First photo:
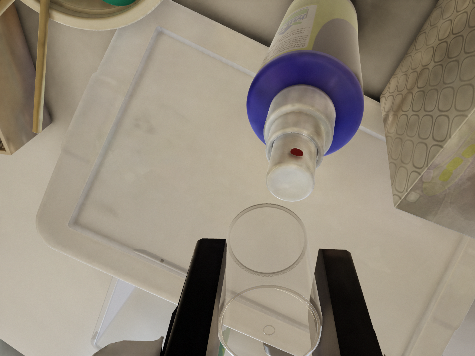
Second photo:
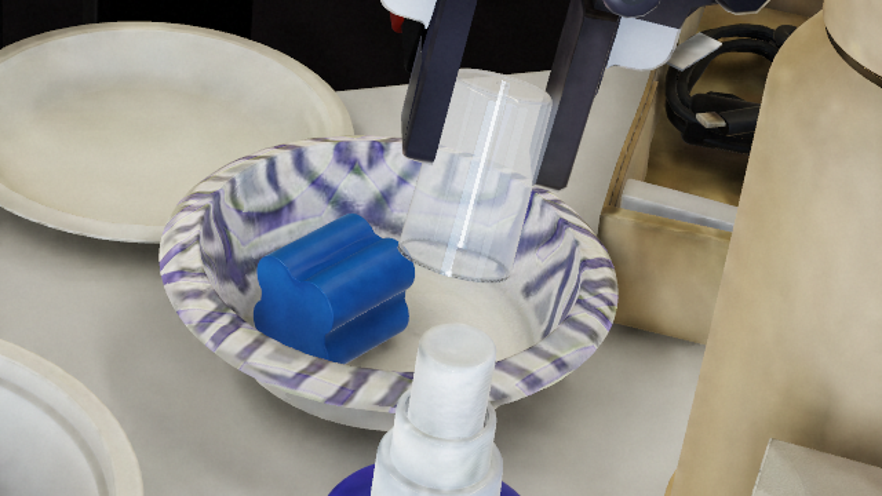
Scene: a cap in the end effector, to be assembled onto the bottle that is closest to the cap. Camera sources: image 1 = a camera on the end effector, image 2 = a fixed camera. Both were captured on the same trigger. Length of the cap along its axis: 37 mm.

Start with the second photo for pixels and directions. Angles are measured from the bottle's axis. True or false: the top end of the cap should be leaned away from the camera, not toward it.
False

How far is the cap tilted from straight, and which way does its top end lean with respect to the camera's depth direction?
19.3 degrees, top end away from the camera

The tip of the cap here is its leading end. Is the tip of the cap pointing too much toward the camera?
Yes

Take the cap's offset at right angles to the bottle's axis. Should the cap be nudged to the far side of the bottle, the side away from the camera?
Yes

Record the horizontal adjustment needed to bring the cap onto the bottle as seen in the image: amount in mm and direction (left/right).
3.1 mm right

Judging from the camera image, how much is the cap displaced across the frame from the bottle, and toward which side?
3.1 mm toward the left

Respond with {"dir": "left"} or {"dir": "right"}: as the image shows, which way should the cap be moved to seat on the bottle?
{"dir": "right"}

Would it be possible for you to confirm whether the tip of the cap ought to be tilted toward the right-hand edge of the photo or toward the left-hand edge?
It ought to be tilted toward the right-hand edge.
